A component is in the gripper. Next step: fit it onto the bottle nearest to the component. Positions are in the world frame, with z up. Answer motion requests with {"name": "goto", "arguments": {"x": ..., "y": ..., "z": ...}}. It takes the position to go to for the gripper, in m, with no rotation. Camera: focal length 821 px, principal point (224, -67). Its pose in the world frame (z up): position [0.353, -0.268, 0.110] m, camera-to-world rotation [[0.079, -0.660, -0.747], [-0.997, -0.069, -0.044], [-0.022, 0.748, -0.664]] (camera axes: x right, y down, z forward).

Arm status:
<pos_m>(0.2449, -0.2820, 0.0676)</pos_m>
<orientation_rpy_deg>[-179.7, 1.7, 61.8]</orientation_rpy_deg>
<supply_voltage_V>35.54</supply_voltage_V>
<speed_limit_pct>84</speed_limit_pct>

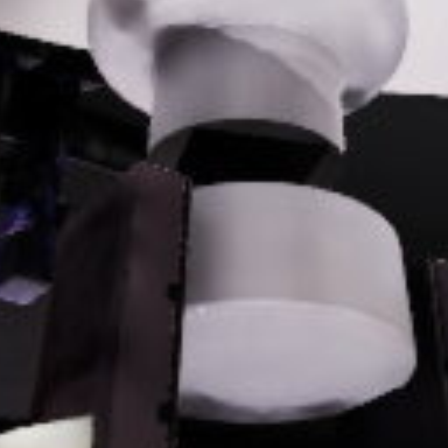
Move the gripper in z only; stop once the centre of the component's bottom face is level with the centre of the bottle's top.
{"name": "goto", "arguments": {"x": 0.2449, "y": -0.2820, "z": 0.0511}}
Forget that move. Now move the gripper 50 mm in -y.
{"name": "goto", "arguments": {"x": 0.2449, "y": -0.3320, "z": 0.0676}}
